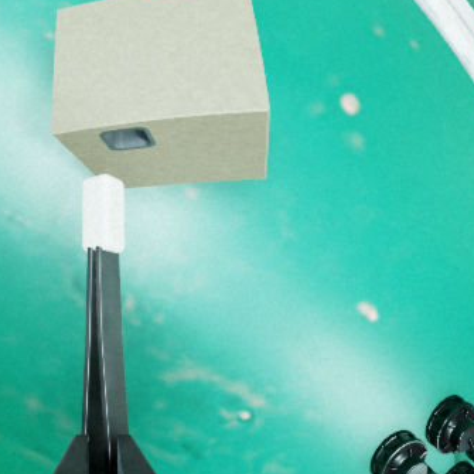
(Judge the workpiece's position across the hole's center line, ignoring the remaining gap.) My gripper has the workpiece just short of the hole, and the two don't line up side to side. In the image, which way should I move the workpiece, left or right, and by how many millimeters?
Right, 6.5 mm

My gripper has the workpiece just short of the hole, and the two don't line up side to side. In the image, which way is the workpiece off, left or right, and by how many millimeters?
Left, 6.5 mm

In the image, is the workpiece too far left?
Yes

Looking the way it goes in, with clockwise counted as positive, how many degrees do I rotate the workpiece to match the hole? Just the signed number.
+18
